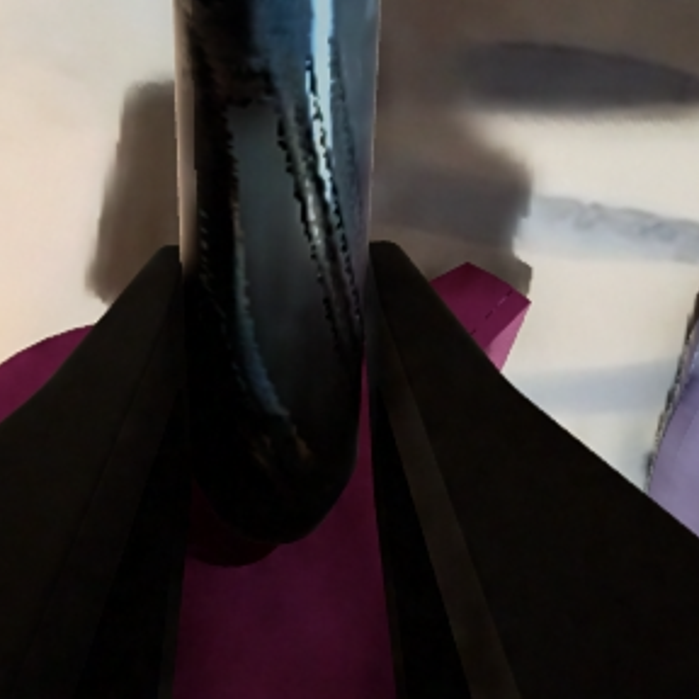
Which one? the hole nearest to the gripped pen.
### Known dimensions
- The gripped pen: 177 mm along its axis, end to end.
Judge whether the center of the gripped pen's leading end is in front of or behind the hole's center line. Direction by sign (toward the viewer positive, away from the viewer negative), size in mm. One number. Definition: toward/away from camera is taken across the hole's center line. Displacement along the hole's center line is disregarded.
11

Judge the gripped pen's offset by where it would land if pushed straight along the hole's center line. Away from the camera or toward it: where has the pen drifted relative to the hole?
Toward it

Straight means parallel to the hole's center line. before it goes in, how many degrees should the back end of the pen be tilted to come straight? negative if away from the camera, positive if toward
+3°

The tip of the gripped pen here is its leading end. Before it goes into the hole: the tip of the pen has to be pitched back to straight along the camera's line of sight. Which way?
Away from the lens

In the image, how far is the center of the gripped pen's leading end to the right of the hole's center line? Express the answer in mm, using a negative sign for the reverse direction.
6

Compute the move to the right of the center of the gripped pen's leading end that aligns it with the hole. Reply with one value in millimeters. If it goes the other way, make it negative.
-6

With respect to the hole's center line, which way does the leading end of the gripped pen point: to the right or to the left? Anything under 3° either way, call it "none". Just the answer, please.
right

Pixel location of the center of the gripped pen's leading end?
(270, 496)

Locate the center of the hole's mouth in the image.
(217, 497)

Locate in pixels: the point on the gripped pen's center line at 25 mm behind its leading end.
(268, 287)

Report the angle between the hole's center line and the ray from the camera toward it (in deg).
45

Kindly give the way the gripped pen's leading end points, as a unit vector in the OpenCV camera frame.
[0.01, 0.95, 0.32]

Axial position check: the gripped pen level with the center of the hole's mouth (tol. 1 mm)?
no

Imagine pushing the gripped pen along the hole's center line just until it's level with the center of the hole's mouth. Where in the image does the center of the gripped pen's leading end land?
(240, 583)
